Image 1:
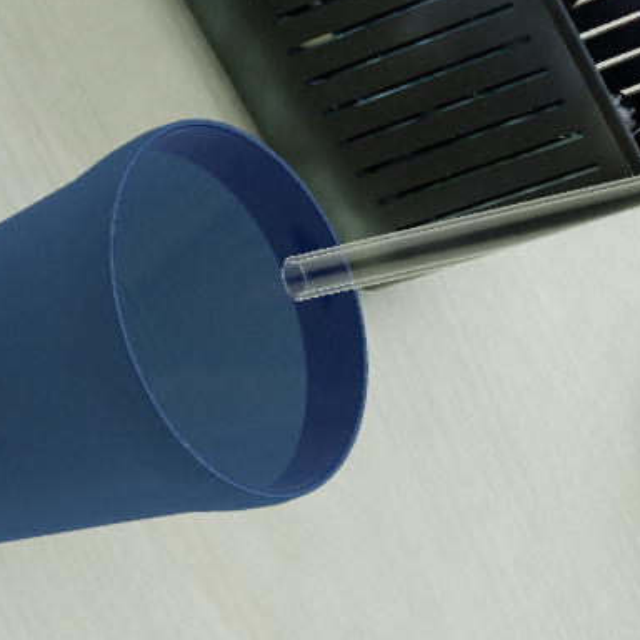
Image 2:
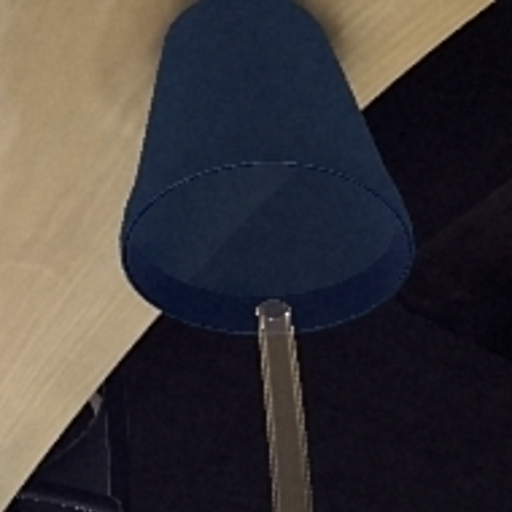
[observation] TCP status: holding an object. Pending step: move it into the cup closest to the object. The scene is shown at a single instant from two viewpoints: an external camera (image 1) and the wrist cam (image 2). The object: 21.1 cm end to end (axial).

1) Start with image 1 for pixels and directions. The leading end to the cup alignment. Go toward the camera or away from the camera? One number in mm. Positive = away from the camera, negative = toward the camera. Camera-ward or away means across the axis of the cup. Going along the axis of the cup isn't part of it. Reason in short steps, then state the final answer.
Image 1: leading end at (294, 279), cup at (245, 307)
Image 2: leading end at (273, 309), cup at (268, 259)
Let g be the gap along the axis, d the offset away from image 1's camera, and s the offset downward in image 1
s ≈ -2.3 mm
In image 1 it looks 11.9 mm out along the axis: 0.8 g + 0.6 d = 11.9
In image 2 it looks 15.3 mm out along the axis: 0.76 g - 0.46 d - 0.45 s = 15.3
Solving: g = 17.0 mm, d = -2.9 mm
So: 2.9
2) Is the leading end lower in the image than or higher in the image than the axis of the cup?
higher
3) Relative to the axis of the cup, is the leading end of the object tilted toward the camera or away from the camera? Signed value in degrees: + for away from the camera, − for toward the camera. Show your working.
If it were straight, the object would be seen about 54° from end-on
It's seen about 58° from end-on
Its back end leans 58 - 54 = 4° away from the camera, so its leading end points toward the camera
So: -4
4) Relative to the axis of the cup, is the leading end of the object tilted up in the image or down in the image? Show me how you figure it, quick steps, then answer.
Leading end at (294, 279)
50 mm back along its center line: (497, 232)
If it were straight, that would be at (483, 212)
The difference has a component of 24.1 px down in the image
At about 4.94 px/mm, that's 24.1 / 4.94 = 4.9 mm
Its back end leans asin(4.9 / 50) = 6° that way, so its leading end points up in the image
So: up
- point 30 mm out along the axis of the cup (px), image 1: (352, 269)
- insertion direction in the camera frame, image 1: [-0.76, 0.22, 0.61]
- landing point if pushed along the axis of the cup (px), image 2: (270, 267)
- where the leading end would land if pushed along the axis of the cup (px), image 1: (233, 300)
